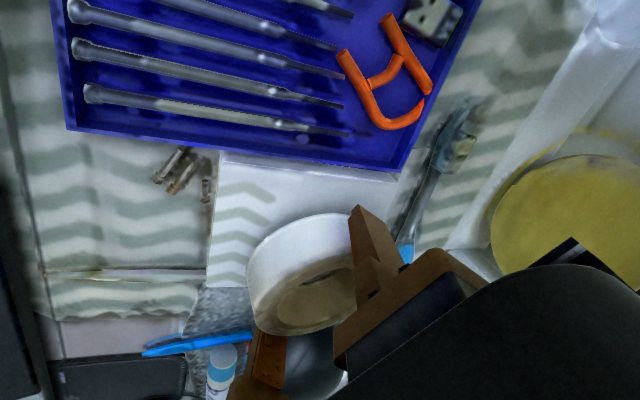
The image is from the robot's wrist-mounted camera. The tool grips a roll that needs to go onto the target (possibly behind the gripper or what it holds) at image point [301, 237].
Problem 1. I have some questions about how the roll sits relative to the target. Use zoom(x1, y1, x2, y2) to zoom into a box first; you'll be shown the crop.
zoom(120, 30, 490, 400)
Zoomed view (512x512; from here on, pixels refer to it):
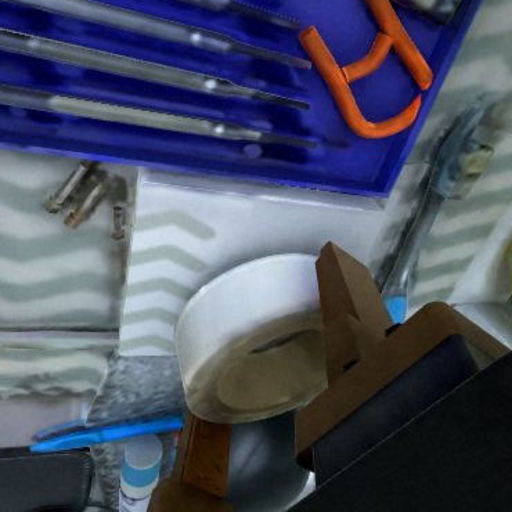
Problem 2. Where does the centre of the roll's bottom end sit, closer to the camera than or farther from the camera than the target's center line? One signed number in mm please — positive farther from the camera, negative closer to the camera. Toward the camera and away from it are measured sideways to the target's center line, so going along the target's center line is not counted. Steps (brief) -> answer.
Leading end at (262, 316), target at (251, 286)
Gap along the axis ≈ 11.5 mm
Pushed straight on, it lands at (254, 291)
Its miss has a component of 5.9 px farther from the camera
Scale that way ≈ 2.26 px/mm
Offset = 5.9 / 2.26 = 2.6 mm
Answer: 2.6
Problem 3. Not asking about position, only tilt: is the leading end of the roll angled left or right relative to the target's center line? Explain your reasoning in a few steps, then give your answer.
Leading end at (262, 316)
10 mm back along its center line: (272, 344)
If it were straight, that would be at (270, 341)
The difference has a component of 1.8 px right
At about 3.51 px/mm, that's 1.8 / 3.51 = 0.5 mm
Its tail end leans asin(0.5 / 10) = 3° that way, so its leading end points left
Answer: Left
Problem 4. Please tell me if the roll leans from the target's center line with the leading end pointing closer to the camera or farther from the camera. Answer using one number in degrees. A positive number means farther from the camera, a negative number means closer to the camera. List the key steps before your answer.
Leading end at (262, 316)
10 mm back along its center line: (272, 344)
If it were straight, that would be at (270, 341)
The difference has a component of 3.8 px farther from the camera
At about 2.27 px/mm, that's 3.8 / 2.27 = 1.7 mm
Its tail end leans asin(1.7 / 10) = 10° that way, so its leading end points closer to the camera
Answer: -10
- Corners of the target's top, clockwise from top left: (138, 180), (389, 212), (323, 354), (116, 357)
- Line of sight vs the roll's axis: 57°
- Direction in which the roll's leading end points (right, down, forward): [-0.33, -0.66, 0.67]
